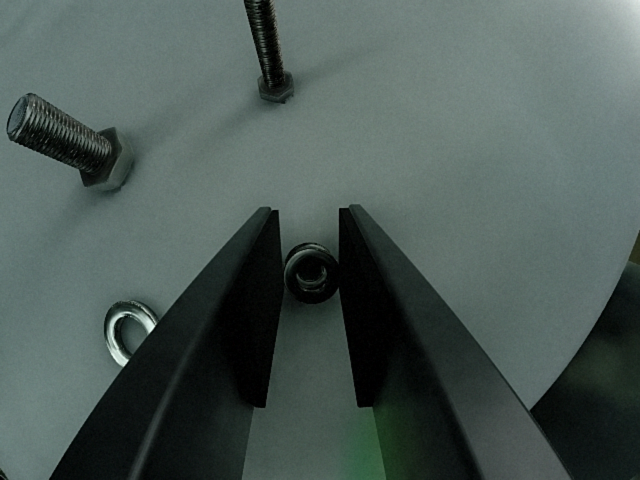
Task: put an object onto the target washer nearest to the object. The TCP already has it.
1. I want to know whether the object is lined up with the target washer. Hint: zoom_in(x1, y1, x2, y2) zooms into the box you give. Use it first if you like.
zoom_in(260, 220, 370, 330)
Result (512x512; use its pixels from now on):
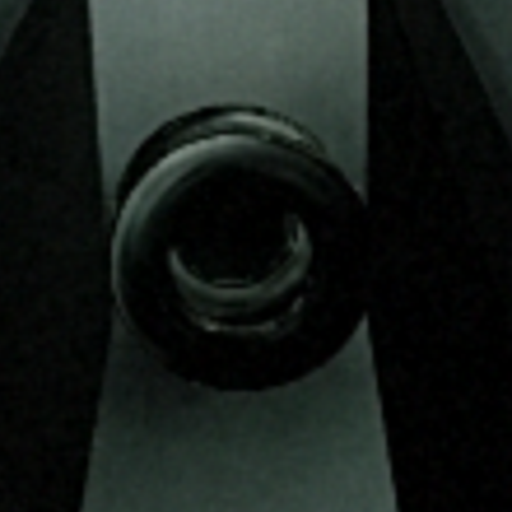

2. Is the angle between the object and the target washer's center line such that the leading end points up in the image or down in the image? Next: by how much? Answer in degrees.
Hard to tell from this view: probably between 39 deg up and 7 deg down. A closer look or another angle would help.
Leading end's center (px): [241, 258]
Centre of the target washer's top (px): [232, 221]
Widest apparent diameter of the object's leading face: 265 px
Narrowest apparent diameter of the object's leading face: 257 px
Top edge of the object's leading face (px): [241, 125]
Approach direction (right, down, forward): [-0.02, 0.07, 1.00]
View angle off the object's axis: 12 deg

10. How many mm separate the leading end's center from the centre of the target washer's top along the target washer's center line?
Hard to tell from nearly end-on: probably 6 to 18 mm. A side view would help.
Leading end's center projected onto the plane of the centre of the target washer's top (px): [242, 249]
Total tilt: 9 deg
